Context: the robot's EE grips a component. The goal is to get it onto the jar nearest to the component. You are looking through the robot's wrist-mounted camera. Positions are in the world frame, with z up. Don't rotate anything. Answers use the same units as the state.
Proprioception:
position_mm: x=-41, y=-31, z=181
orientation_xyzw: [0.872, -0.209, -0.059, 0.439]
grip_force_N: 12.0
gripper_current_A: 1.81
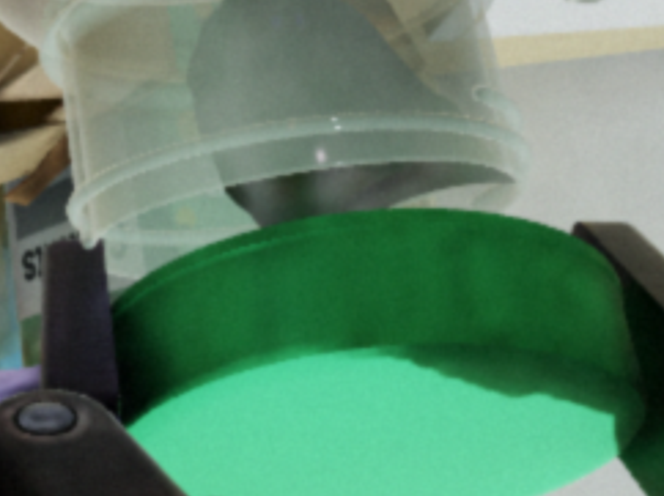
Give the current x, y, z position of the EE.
x=-41, y=-31, z=181
